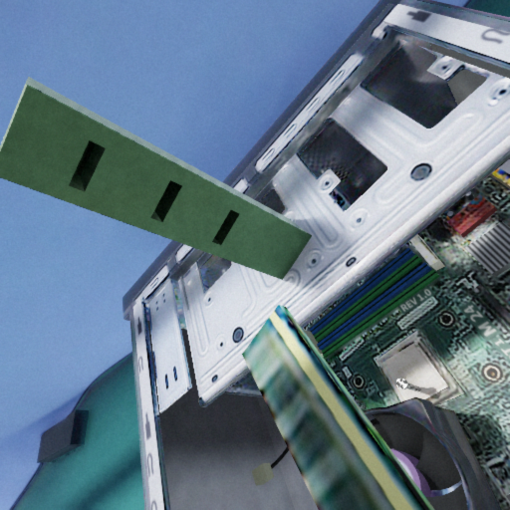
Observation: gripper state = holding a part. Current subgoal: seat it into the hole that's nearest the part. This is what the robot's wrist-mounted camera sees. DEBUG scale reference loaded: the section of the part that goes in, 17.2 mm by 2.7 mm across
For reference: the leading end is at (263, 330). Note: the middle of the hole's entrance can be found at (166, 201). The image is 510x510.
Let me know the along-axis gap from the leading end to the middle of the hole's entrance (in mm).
101

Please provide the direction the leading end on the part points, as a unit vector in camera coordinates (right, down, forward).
[-0.40, -0.52, 0.76]

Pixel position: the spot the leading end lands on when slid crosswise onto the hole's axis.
(269, 338)

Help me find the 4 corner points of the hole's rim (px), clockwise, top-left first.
(170, 180), (182, 186), (162, 222), (150, 217)

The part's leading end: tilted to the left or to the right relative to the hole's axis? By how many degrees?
4.3 degrees right

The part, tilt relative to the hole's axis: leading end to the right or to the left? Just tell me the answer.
right

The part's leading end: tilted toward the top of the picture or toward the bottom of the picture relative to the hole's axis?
up

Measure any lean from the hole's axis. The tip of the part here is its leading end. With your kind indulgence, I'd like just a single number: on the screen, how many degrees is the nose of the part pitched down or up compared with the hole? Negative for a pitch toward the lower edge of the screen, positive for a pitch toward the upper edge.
+1.5°

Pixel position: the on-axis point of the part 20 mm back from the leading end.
(302, 394)

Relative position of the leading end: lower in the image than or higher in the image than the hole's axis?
higher

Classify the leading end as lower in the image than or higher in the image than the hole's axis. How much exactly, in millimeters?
4 mm higher

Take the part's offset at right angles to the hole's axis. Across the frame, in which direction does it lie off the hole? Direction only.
left

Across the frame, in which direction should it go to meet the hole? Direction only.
right

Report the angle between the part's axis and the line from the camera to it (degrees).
52.1
